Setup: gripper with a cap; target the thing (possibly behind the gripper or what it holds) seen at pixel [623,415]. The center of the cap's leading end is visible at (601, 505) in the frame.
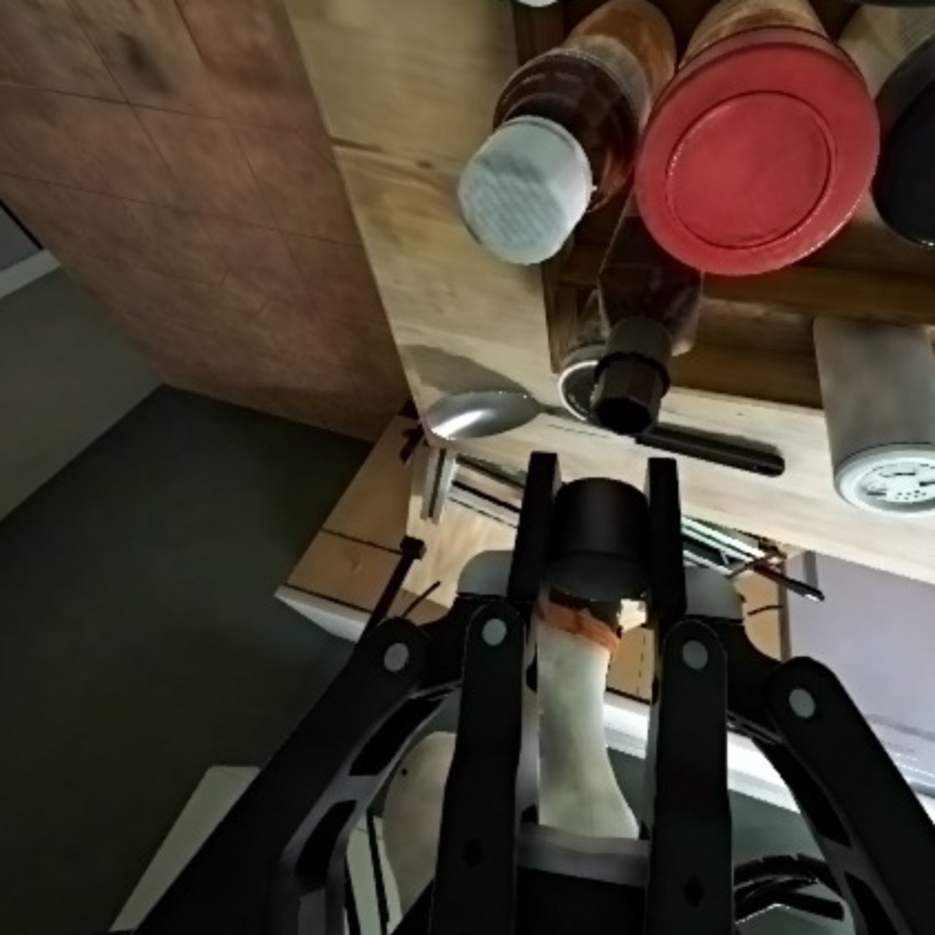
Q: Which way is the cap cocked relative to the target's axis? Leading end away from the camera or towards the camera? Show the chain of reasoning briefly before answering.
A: If it were straight, the cap would be seen about 63° from end-on
It's seen about 58° from end-on
Its tail end leans 63 - 58 = 5° towards the camera, so its leading end points away from the camera
Answer: away
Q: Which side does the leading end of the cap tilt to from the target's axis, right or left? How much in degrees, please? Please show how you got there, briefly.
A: Leading end at (601, 505)
20 mm back along its center line: (597, 578)
If it were straight, that would be at (583, 578)
The difference has a component of 13.0 px right
At about 4.2 px/mm, that's 13.0 / 4.2 = 3.1 mm
Its tail end leans asin(3.1 / 20) = 9° that way, so its leading end points left
Answer: left, 9 deg
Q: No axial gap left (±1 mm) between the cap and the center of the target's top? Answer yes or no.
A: no
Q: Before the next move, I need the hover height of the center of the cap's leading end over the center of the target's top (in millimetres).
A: 32.2 mm
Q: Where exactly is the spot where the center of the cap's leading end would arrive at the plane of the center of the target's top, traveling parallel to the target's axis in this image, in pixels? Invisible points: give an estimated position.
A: (623, 415)
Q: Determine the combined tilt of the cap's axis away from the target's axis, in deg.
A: 10 deg
